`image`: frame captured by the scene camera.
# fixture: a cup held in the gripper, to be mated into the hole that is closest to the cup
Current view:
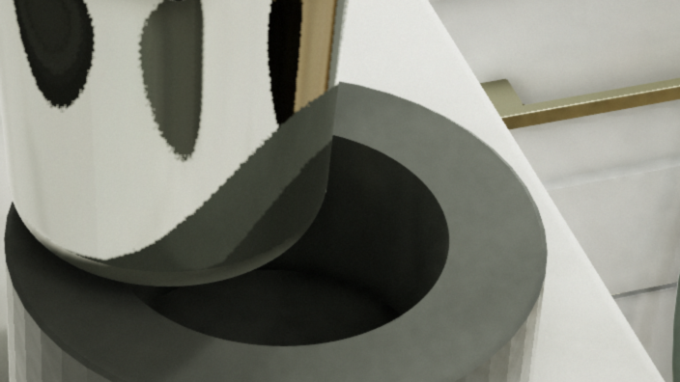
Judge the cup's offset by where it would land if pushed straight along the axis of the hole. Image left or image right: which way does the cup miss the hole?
Image left
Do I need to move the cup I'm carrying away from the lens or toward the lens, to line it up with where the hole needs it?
I need to move it toward the lens.
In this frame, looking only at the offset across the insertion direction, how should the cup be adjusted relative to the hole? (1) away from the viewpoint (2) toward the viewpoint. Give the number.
2
